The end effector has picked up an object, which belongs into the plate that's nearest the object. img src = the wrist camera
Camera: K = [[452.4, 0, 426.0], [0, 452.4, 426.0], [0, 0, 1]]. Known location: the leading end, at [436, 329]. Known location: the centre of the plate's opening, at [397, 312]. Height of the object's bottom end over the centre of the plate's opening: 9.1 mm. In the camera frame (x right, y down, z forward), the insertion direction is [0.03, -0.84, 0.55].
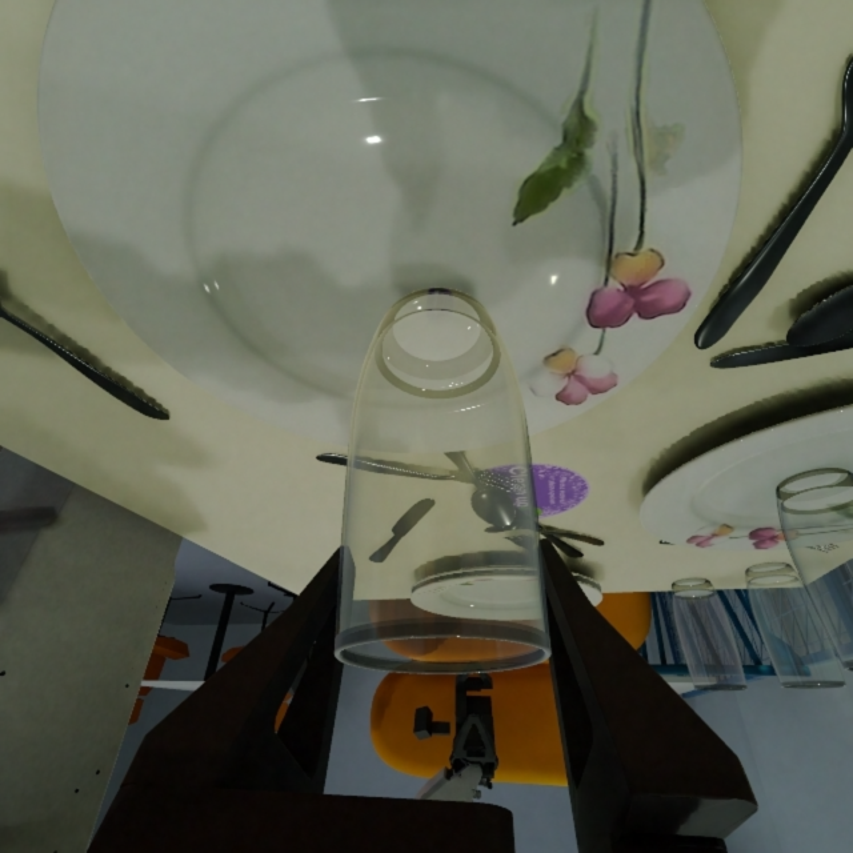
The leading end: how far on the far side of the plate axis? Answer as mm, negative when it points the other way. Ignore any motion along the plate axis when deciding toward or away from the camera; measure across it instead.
1
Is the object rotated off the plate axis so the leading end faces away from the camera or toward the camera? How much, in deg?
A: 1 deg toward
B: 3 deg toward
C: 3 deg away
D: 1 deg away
C
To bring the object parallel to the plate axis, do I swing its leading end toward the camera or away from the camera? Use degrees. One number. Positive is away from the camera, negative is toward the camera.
-3
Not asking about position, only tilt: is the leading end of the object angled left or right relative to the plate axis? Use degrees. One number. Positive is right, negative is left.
-1
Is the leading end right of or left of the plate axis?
Right
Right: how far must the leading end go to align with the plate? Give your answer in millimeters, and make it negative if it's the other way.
-19
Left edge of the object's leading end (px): [383, 327]
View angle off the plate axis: 43 deg
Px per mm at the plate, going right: 2.1
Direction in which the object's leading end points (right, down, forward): [0.00, -0.81, 0.59]
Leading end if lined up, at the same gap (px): [396, 326]
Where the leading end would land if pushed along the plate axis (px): [437, 316]
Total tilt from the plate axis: 3 deg
